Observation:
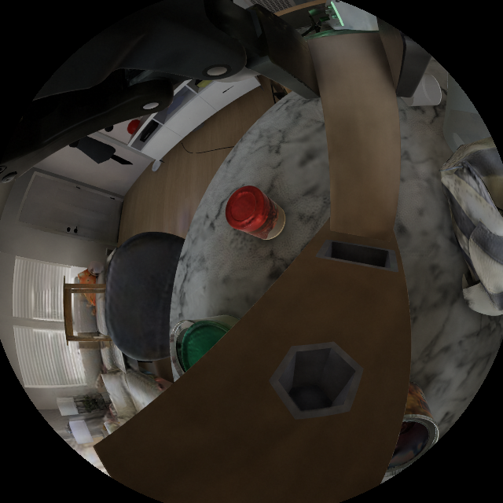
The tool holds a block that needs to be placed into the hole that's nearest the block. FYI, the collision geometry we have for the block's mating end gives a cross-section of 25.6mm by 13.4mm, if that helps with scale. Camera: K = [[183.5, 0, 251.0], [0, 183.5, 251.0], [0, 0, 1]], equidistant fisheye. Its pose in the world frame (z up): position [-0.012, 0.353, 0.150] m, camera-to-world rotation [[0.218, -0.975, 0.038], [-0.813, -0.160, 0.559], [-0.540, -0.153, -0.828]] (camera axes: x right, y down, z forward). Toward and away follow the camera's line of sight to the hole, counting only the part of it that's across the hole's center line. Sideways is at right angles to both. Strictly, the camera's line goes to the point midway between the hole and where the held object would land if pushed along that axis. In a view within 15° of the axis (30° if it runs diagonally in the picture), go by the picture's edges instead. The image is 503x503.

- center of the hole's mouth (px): (358, 253)
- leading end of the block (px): (361, 229)
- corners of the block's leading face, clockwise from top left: (336, 218), (389, 227), (390, 242), (329, 231)
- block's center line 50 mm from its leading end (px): (359, 101)
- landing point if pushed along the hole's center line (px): (359, 250)

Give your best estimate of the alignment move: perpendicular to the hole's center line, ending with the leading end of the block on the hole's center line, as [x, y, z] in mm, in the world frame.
[-1.5, -0.1, 2.3]

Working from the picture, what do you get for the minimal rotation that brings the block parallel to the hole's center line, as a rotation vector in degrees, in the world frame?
[-1, 8, 1]

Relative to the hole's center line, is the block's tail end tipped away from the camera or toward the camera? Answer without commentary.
toward

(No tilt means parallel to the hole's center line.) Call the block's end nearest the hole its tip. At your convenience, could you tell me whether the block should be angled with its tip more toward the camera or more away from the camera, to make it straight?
Toward

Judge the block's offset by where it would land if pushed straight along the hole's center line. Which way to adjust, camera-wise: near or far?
Near.

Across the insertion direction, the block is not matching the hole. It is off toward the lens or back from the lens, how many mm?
Back from the lens, 2.7 mm.

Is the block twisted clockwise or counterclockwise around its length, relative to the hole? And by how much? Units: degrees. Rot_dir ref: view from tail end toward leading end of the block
clockwise, 2°

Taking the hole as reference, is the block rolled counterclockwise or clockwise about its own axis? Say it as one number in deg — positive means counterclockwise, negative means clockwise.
-2

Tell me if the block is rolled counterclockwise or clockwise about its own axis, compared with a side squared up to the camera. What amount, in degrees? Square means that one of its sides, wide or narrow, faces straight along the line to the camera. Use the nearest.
clockwise, 3°
